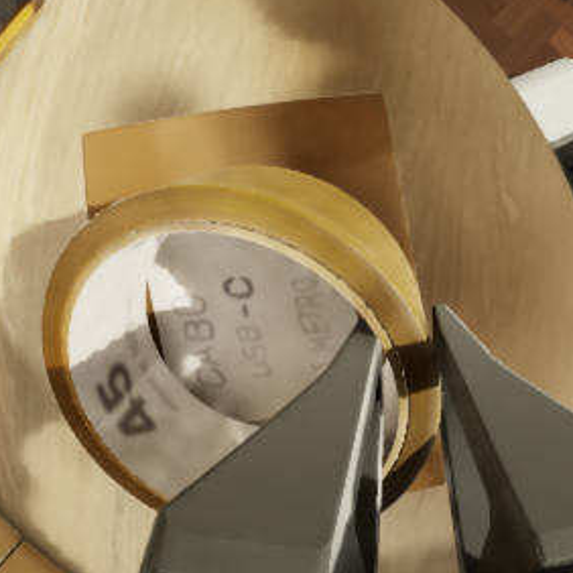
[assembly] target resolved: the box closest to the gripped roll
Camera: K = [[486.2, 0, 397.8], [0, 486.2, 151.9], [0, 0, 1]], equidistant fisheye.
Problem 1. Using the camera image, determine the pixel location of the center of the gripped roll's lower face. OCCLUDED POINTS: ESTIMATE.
(262, 324)

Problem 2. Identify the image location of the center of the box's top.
(256, 332)

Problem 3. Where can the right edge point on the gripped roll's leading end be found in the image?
(422, 330)

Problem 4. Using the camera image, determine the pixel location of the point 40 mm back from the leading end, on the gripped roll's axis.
(224, 393)

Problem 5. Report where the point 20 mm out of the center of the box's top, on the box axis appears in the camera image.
(248, 347)

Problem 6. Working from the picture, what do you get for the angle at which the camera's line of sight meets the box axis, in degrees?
15.2°

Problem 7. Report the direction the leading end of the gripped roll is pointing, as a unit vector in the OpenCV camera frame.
[-0.04, -0.06, 1.00]

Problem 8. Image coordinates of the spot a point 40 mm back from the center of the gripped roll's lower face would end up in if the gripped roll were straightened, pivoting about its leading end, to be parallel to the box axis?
(242, 362)

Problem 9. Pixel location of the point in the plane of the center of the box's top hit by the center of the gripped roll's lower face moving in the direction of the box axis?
(267, 313)

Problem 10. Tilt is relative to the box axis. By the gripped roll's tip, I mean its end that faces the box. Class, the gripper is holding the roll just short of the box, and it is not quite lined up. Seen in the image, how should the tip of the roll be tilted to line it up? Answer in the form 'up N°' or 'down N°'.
down 11.5°

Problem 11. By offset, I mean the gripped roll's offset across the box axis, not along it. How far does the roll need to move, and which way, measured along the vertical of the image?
6 mm toward the bottom

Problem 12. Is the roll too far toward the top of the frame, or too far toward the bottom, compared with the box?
Too far toward the top

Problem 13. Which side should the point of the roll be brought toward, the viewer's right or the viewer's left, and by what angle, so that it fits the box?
The viewer's left, 6.7°

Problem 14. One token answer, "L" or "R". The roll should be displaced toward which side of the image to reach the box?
L
